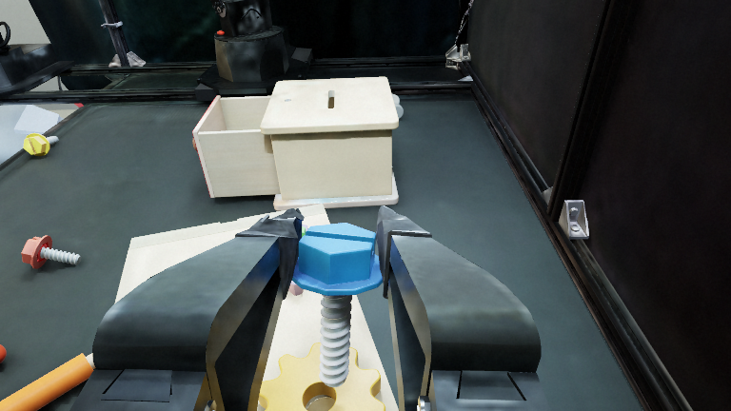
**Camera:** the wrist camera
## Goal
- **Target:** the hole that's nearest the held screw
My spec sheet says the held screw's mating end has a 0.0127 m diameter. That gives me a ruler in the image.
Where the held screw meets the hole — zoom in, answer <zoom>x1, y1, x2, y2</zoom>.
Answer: <zoom>220, 221, 410, 411</zoom>
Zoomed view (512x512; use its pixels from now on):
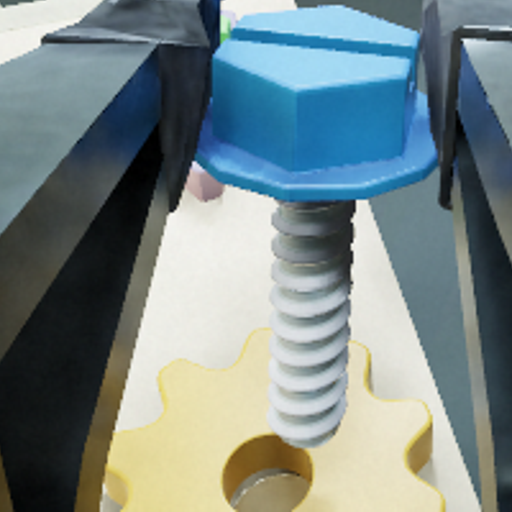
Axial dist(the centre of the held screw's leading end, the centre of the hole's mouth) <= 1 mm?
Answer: No
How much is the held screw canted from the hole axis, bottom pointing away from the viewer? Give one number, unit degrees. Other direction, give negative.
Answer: -14.8
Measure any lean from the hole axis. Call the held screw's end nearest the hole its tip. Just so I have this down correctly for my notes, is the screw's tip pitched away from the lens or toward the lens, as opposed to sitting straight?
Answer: Toward
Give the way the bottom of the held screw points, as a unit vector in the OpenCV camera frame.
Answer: [-0.05, 0.94, 0.33]
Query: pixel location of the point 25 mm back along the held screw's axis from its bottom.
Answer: [311, 272]
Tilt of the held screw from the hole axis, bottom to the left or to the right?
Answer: Left
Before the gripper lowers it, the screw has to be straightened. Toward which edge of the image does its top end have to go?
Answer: Left
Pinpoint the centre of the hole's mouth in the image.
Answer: [267, 475]
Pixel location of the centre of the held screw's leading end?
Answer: [306, 421]
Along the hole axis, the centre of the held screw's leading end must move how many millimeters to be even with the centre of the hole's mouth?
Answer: 12.7 mm
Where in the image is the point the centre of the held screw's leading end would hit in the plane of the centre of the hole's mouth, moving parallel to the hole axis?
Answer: [312, 471]
